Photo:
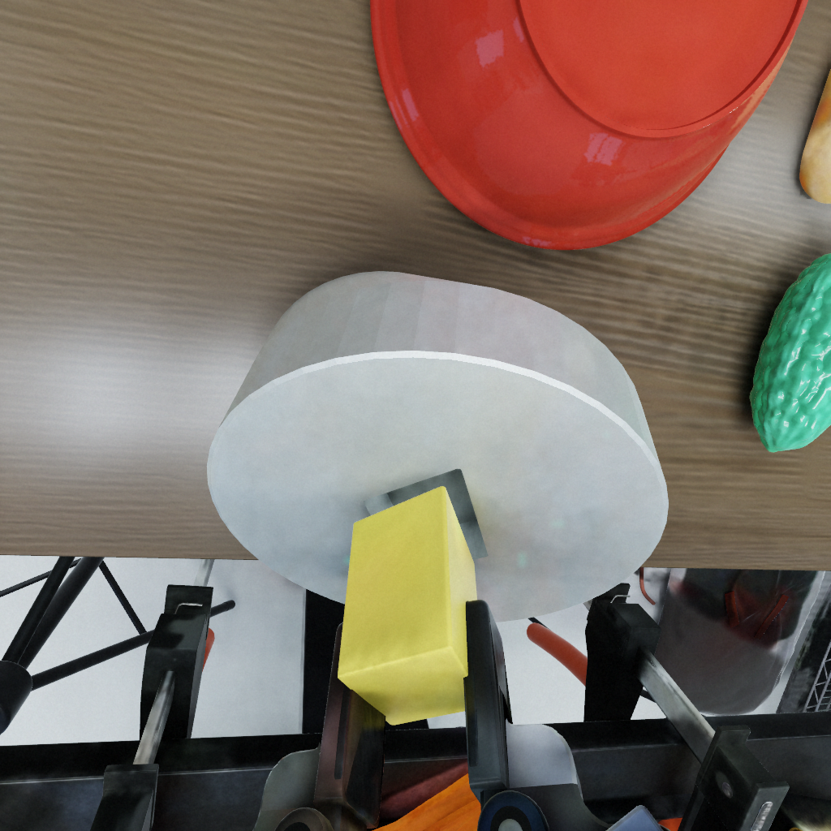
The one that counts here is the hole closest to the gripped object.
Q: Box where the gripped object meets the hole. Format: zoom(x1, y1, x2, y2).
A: zoom(190, 370, 580, 760)
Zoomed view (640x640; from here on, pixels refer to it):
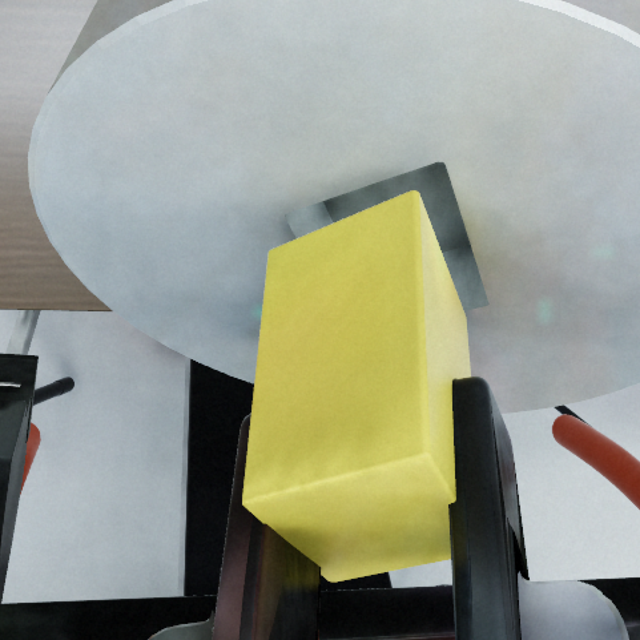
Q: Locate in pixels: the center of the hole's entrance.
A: (390, 261)
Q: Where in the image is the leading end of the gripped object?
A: (372, 284)
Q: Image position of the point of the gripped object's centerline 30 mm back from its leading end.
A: (373, 470)
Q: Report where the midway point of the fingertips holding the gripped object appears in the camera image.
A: (379, 427)
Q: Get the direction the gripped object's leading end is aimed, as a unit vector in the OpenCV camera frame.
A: [-0.01, -0.71, 0.71]
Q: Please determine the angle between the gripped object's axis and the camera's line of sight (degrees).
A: 59°
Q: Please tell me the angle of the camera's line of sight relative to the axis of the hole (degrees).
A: 57°
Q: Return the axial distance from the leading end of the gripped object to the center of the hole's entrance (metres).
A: 0.0046 m
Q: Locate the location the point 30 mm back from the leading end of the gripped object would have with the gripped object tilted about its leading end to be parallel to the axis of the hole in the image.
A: (350, 468)
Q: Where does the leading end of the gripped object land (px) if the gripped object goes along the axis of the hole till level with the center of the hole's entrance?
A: (374, 261)
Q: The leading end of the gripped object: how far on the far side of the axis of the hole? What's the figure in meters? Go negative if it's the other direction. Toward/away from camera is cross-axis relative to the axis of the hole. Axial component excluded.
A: 0.0004
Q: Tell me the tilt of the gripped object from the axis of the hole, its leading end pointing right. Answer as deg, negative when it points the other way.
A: -6
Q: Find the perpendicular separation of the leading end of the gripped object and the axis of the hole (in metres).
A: 0.0028 m
